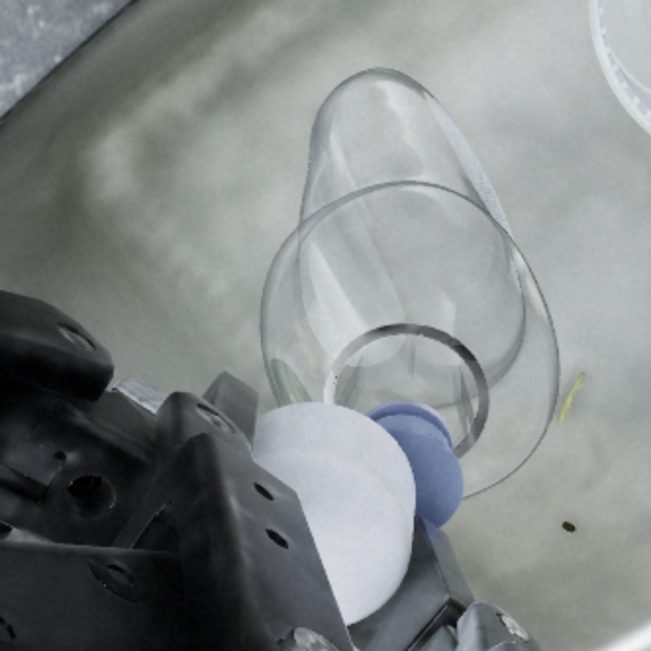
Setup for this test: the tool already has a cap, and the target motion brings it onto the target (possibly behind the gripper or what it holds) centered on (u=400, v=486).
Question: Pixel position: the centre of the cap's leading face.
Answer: (317,492)
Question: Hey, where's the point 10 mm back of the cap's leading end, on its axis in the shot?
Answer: (310,522)
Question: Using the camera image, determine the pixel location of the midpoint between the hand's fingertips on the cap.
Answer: (308,502)
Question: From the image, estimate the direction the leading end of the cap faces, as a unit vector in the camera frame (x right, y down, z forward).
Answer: [0.06, -0.46, 0.89]
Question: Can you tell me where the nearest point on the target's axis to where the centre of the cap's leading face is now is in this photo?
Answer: (400,489)
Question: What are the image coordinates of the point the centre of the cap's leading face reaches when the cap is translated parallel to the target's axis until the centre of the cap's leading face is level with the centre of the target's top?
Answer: (317,489)
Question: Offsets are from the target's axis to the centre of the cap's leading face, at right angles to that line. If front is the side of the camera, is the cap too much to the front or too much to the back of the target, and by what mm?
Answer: Too much to the back, 3 mm.
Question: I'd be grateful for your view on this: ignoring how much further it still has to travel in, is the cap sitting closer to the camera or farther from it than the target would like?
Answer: farther
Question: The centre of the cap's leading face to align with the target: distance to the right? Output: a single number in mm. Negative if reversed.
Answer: +13
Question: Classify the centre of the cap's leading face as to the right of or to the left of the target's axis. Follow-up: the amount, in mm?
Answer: Left, 13 mm
